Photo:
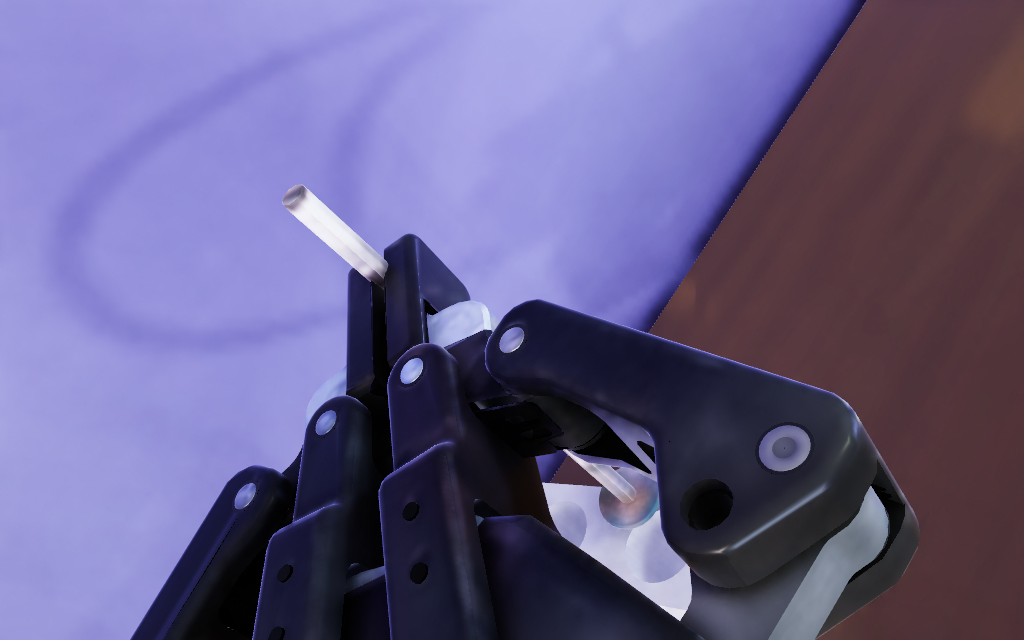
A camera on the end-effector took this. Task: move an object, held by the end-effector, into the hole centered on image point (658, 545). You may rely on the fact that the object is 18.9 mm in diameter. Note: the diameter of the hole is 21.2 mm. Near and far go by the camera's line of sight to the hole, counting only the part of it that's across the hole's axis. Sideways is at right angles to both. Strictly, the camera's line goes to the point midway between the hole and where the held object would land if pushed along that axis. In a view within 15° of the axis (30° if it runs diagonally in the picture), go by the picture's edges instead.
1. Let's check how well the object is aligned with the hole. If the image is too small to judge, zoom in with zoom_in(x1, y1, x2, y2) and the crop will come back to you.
zoom_in(600, 420, 820, 640)
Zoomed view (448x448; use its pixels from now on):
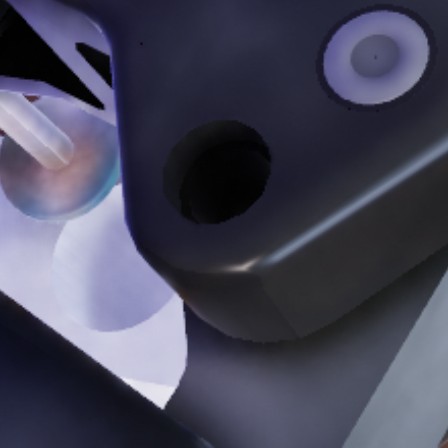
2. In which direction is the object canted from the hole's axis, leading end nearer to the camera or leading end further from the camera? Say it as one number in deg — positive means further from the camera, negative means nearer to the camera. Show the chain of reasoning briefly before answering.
If it were straight, the object would be seen about 42° from end-on
It's seen about 35° from end-on
Its rear end leans 42 - 35 = 7° nearer to the camera, so its leading end points further from the camera
=> 7
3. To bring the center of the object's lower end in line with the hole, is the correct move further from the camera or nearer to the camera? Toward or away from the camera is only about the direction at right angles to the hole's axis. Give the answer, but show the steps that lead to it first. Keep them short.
Leading end at (63, 158), hole at (119, 255)
Gap along the axis ≈ 7.1 mm
Pushed straight in, it lands at (89, 181)
Its miss has a component of 70.5 px further from the camera
Scale that way ≈ 5.82 px/mm
Offset = 70.5 / 5.82 = 12.1 mm
=> Nearer
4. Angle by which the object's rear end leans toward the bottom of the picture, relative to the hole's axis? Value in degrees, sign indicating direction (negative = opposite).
0
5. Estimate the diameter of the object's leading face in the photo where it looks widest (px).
137 px
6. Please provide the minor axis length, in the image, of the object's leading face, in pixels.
115 px
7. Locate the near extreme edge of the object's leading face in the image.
(109, 197)
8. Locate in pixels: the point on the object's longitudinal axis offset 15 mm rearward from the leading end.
(13, 113)
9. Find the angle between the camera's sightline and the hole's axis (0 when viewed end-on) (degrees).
39°
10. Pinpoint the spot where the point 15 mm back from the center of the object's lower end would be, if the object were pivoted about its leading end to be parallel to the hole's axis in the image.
(5, 107)
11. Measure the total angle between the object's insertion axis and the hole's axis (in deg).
7°
